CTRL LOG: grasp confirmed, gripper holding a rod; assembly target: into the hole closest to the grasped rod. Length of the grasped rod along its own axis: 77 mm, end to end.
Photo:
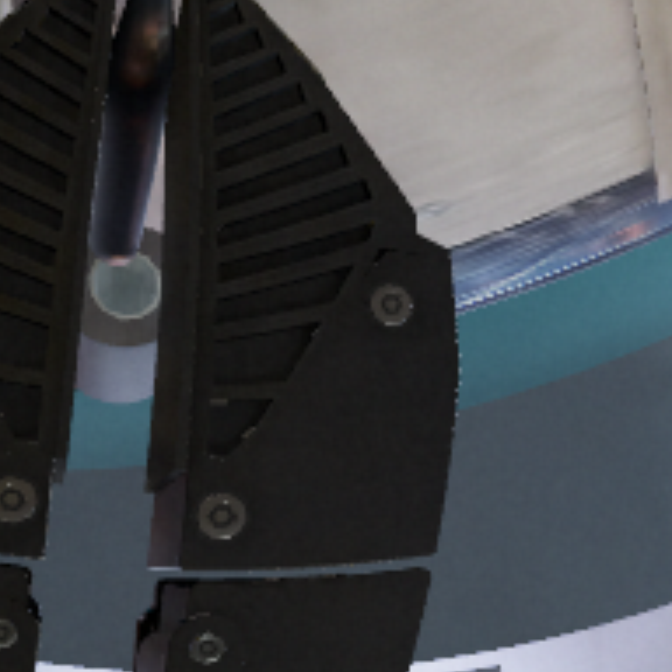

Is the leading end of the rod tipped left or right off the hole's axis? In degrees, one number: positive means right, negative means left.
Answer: -3
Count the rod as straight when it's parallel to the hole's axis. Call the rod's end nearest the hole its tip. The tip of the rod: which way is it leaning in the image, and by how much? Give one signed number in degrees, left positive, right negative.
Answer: 3°
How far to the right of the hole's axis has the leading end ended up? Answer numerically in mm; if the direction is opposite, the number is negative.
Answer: -3.2
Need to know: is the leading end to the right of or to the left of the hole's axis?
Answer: Left
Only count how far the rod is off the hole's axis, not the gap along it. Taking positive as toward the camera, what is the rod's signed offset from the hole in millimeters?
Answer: +1.5 mm
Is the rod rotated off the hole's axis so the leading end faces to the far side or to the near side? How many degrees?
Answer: Near side, 1°
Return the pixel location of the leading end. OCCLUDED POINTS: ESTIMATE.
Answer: (112, 244)
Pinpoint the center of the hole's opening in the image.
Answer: (125, 283)
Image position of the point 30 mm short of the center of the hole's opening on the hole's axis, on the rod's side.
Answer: (130, 218)
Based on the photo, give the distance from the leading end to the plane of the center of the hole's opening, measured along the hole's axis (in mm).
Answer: 21.6 mm
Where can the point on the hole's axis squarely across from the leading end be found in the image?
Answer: (129, 238)
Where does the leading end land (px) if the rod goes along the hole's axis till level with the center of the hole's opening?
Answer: (111, 288)
